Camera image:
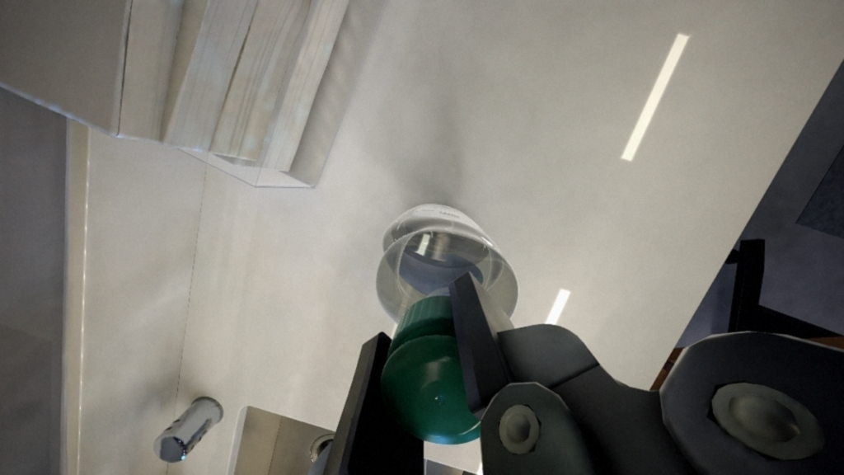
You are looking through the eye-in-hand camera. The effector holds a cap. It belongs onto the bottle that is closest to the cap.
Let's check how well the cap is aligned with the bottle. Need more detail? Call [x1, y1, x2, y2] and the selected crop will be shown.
[330, 285, 520, 475]
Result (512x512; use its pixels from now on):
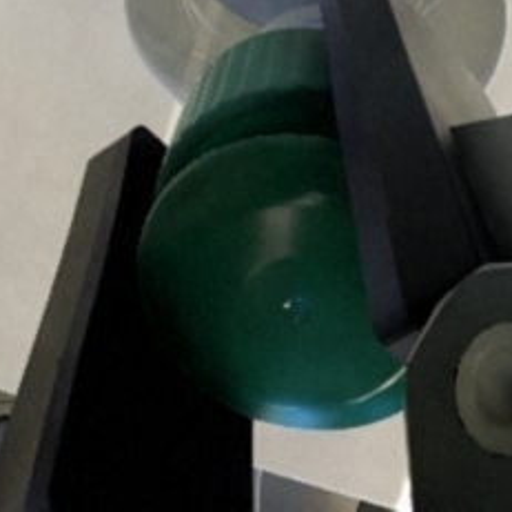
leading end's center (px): (307, 148)

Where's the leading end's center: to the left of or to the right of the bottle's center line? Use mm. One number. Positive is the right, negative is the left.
-2.5

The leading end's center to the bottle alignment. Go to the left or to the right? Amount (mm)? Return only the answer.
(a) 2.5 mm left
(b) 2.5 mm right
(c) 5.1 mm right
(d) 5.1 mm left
b
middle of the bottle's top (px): (322, 84)
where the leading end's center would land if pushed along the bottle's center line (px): (303, 73)

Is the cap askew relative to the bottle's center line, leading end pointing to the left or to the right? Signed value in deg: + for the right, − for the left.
4.4

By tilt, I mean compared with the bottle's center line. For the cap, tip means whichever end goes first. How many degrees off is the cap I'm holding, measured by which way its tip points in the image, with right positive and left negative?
4.4°
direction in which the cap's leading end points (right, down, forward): [0.12, -0.22, 0.97]
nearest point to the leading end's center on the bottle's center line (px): (330, 161)

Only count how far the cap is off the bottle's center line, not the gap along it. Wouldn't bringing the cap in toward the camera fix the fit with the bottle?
No

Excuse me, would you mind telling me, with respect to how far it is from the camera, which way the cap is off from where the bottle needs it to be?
Too near the camera
